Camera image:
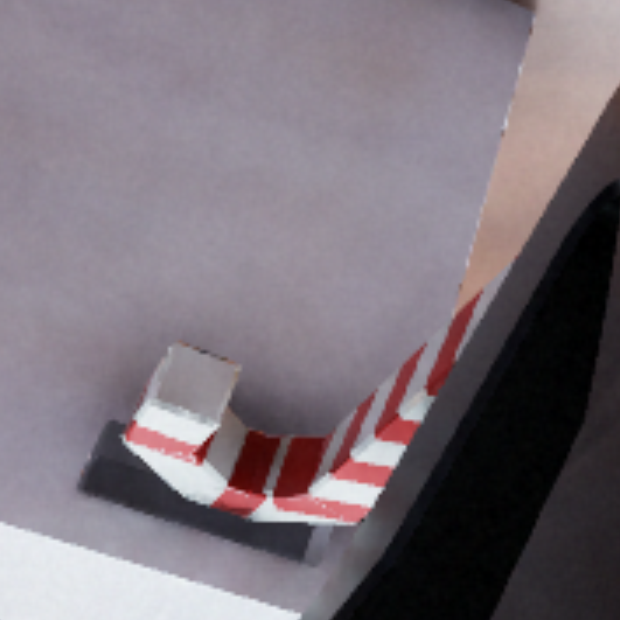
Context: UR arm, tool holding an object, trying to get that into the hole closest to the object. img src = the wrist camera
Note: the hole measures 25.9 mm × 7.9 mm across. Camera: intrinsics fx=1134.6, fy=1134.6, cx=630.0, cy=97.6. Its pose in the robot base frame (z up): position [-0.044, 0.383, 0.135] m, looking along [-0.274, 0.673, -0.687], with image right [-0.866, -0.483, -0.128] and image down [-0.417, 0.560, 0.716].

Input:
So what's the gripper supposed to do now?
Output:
Tilt the object's rear end 3° left, pivoting on its leading end. Move the object 1 mm left and 1 mm down in the image. Then push it straight in.
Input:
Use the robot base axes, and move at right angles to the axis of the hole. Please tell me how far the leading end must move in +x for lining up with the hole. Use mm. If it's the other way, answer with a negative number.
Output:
1
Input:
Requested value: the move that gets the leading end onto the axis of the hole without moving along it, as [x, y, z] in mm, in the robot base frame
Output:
[0.7, 0.0, 1.5]
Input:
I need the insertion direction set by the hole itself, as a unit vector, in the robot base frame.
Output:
[0.00, 1.00, 0.00]
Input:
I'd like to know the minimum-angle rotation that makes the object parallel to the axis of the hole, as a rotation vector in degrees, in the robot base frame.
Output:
[0, 0, 3]
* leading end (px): (228, 479)
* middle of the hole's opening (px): (214, 494)
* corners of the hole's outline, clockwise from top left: (108, 417), (341, 497), (319, 569), (72, 490)
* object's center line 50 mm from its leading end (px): (424, 275)
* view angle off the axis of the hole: 21°
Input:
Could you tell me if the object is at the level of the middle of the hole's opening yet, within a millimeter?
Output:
yes
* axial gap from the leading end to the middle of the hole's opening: 1 mm
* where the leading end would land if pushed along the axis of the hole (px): (226, 482)
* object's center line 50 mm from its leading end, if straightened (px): (391, 258)
